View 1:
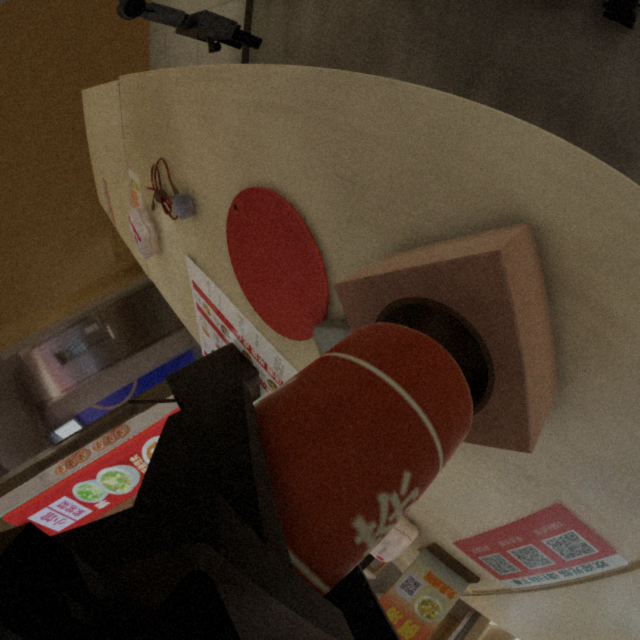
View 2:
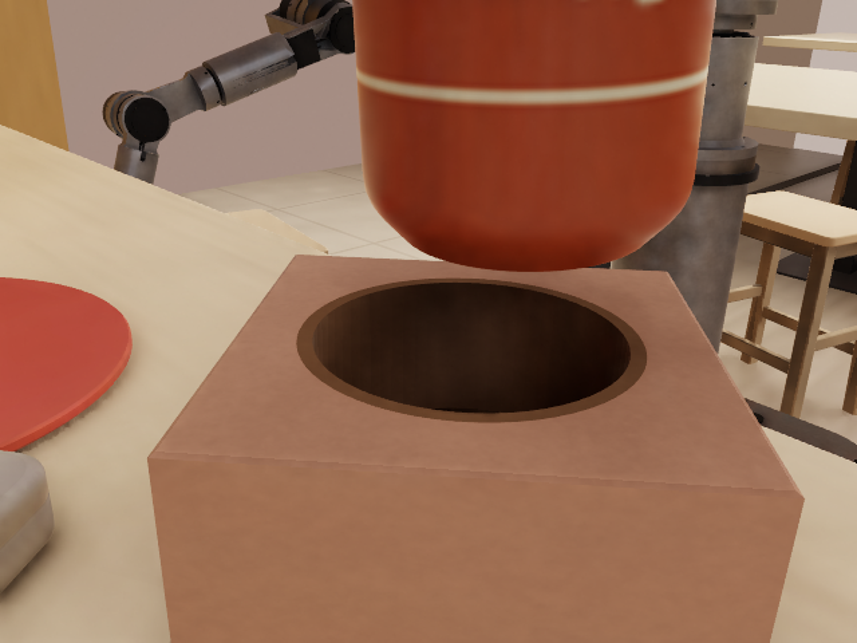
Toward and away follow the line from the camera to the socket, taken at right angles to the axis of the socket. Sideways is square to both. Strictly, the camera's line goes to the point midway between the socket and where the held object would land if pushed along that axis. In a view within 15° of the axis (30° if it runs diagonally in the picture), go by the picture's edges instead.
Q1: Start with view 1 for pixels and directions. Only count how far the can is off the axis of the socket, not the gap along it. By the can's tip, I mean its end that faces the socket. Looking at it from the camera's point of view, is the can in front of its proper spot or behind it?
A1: front
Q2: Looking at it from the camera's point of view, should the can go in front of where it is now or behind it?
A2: behind
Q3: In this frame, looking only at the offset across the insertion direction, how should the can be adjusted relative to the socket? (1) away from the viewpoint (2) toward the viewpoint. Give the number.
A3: 1
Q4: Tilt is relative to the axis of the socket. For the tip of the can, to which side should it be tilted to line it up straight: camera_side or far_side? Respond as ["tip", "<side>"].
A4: ["tip", "far_side"]
